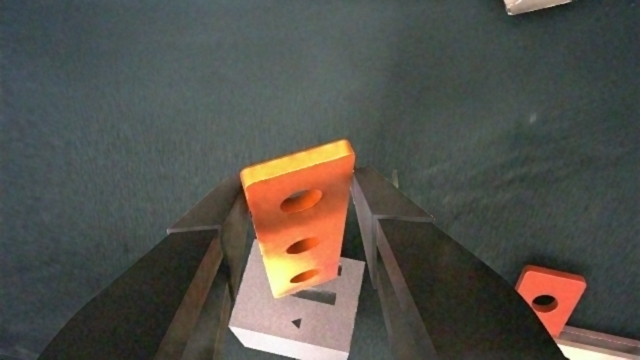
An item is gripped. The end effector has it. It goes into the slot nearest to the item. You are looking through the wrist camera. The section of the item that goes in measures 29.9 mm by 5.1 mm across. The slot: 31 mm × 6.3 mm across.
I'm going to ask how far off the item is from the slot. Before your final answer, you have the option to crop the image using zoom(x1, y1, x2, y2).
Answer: zoom(220, 170, 370, 320)
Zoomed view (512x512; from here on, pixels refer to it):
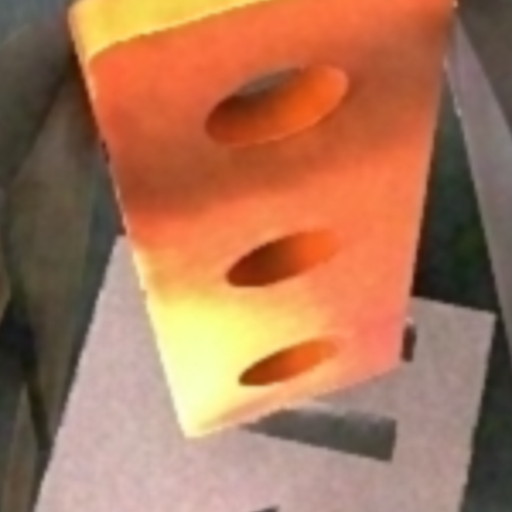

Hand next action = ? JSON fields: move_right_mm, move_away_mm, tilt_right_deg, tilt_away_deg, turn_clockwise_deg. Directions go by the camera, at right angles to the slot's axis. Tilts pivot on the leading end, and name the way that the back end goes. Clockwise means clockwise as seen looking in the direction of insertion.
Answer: {"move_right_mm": -0.4, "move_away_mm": 0.3, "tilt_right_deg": -1, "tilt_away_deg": 0, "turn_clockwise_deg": 32}

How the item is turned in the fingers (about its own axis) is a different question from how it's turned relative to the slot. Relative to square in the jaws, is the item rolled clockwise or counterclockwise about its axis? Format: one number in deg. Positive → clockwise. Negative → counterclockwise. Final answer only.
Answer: -17
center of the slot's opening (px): [288, 417]
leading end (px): [287, 386]
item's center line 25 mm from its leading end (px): [285, 326]
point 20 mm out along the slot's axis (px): [284, 377]
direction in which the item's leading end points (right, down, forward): [-0.02, 0.48, 0.88]
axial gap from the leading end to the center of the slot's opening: 17 mm
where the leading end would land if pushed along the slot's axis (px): [291, 419]
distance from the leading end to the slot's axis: 1 mm
